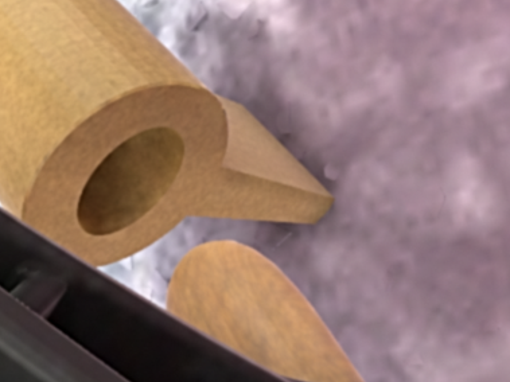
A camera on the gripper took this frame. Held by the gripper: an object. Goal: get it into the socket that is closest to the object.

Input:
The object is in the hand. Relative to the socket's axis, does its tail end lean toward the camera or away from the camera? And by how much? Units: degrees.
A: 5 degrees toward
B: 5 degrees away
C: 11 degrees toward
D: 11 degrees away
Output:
C
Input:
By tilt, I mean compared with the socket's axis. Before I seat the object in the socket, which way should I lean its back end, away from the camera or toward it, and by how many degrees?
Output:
Away from the camera, by 11 degrees.
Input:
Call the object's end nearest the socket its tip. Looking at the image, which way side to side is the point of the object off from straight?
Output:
Right
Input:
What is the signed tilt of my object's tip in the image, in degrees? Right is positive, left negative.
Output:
6°
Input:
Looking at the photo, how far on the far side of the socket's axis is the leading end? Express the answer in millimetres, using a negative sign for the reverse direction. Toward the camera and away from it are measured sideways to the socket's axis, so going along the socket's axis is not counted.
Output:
-4
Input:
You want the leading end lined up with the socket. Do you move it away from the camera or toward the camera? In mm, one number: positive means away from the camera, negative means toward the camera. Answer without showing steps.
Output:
4
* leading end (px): [194, 258]
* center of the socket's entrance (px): [131, 183]
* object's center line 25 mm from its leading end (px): [248, 347]
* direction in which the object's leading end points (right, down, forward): [-0.44, -0.72, 0.54]
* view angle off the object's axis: 50 degrees
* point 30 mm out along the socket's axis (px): [206, 274]
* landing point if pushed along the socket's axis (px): [126, 174]
